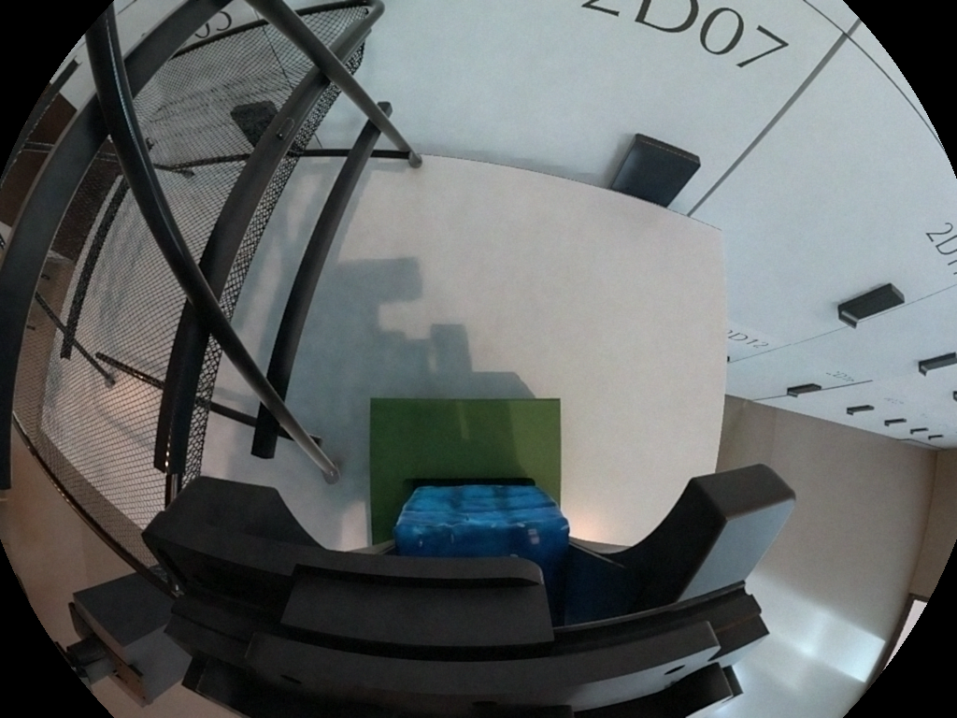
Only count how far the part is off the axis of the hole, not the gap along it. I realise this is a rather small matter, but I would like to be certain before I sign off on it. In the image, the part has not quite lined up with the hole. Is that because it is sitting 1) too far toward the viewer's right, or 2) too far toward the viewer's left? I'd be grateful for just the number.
1
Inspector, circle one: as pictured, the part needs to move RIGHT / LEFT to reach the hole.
Left
